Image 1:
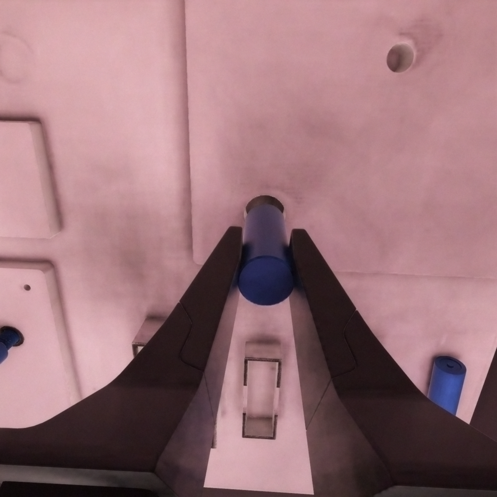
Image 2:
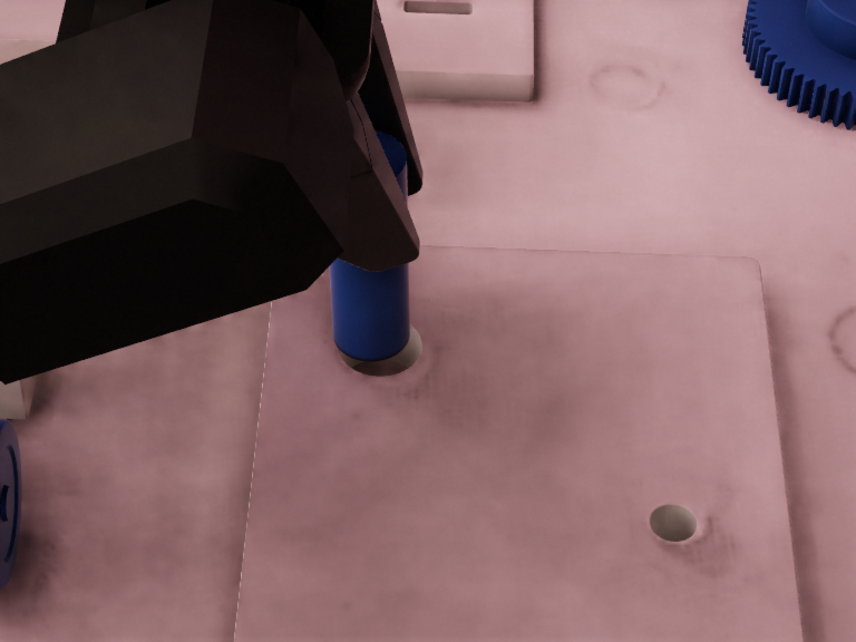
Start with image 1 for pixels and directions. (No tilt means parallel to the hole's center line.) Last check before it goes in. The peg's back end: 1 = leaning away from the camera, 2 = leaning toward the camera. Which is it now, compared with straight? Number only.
1

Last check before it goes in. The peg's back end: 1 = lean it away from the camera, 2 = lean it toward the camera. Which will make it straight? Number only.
2

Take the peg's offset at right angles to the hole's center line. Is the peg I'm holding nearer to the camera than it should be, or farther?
It's farther than it should be.
